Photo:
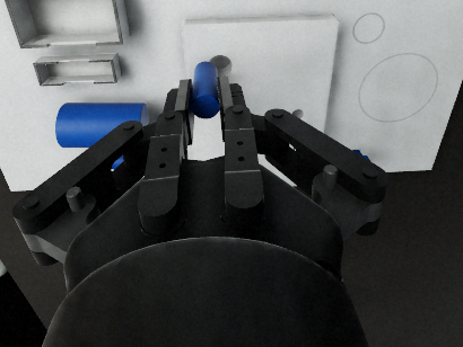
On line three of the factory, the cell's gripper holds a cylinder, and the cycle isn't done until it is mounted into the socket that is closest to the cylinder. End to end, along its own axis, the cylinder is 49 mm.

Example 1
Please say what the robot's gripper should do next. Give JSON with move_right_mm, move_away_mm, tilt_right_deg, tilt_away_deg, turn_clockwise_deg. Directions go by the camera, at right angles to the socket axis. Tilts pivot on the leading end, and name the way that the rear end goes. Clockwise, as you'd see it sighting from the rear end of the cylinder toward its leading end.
{"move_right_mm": 10.1, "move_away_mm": -2.7, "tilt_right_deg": -1, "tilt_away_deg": 2, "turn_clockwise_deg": 0}
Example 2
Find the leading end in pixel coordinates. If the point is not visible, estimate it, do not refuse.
(205, 71)
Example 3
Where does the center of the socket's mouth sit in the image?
(220, 66)
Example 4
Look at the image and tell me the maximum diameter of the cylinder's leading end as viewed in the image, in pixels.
23 px
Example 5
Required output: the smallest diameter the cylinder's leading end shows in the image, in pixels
21 px
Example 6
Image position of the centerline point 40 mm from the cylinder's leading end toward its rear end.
(205, 99)
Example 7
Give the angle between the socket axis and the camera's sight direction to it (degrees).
25 degrees
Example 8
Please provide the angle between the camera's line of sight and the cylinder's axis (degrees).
24 degrees
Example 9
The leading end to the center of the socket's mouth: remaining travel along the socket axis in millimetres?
3 mm
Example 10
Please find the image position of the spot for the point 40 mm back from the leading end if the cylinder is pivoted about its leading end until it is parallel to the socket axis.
(205, 101)
